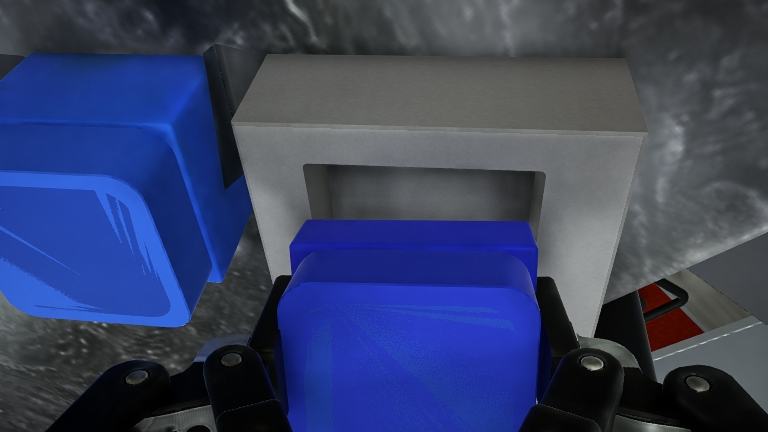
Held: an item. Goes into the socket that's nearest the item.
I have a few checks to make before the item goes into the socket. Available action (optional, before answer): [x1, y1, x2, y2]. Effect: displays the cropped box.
[290, 2, 720, 432]
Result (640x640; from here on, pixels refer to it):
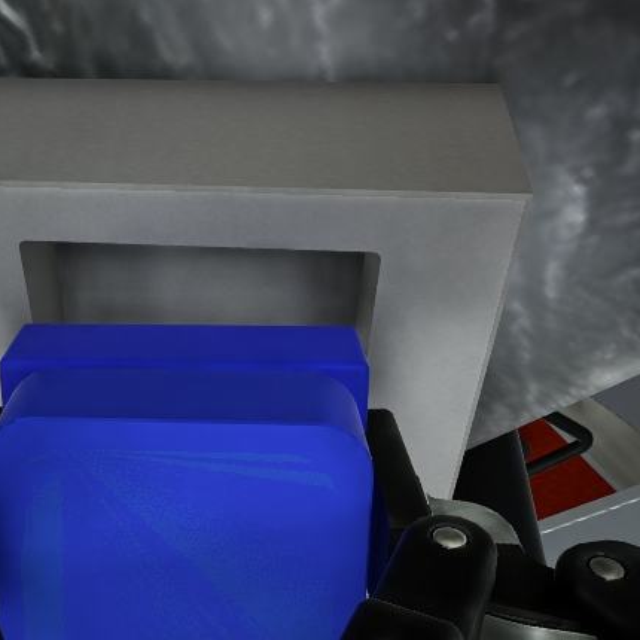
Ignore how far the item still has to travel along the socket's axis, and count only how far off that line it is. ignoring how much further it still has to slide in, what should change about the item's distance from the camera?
make it closer
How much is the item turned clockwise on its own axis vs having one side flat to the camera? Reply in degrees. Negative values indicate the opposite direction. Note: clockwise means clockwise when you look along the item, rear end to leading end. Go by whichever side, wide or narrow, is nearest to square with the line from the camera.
-6
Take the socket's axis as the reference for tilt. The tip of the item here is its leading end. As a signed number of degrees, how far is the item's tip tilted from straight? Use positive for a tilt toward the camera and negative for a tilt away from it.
-23°
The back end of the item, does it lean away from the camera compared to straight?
No
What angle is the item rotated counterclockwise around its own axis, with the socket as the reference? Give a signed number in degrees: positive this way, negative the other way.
1
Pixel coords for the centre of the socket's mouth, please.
(198, 374)
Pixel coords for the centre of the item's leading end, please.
(187, 474)
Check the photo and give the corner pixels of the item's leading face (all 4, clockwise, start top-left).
(20, 322), (358, 325), (343, 615), (40, 603)
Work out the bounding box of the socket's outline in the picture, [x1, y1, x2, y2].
[17, 240, 382, 485]
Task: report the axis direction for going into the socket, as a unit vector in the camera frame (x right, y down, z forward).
[0.13, -0.67, 0.73]
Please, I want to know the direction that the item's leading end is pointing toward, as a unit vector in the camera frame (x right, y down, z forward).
[0.10, -0.33, 0.94]
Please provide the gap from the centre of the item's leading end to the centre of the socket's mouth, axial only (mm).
15.5 mm
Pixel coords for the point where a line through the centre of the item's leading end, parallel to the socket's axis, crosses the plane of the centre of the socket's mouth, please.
(194, 416)
